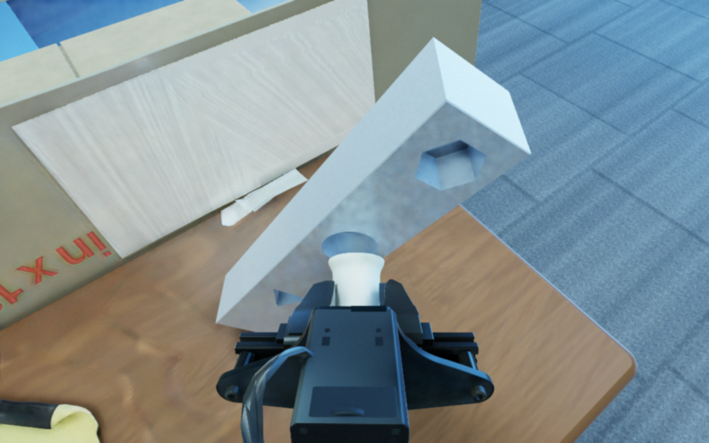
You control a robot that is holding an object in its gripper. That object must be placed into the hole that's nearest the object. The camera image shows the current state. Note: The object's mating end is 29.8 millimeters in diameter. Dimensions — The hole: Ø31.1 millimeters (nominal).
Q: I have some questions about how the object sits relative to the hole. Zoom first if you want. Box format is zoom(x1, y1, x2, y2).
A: zoom(300, 210, 440, 350)
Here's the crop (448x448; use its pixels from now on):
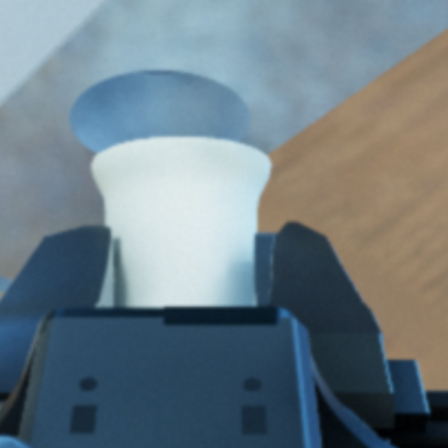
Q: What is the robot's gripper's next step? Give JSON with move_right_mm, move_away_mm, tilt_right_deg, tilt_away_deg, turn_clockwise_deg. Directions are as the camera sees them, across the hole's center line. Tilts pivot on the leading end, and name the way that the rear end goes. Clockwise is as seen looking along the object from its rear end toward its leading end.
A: {"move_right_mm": -3.6, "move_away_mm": 2.0, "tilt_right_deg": 0, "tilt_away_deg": -13, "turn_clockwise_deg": 0}
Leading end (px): (181, 164)
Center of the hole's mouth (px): (159, 121)
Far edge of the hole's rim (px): (160, 167)
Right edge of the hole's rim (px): (250, 121)
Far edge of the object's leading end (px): (180, 189)
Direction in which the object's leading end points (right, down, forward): [0.00, -0.92, 0.39]
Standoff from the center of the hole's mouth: 10 mm
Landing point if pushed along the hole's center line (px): (181, 115)
